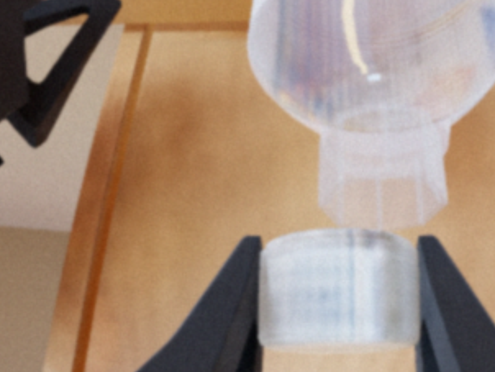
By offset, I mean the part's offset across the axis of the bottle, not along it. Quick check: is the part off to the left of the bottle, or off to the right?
It's off to the left.
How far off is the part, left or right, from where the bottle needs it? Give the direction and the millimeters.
8.3 mm left
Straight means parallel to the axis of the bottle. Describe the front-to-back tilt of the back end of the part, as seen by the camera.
Leaning away from the camera
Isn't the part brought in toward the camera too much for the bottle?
No
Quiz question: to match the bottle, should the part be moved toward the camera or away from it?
Toward it
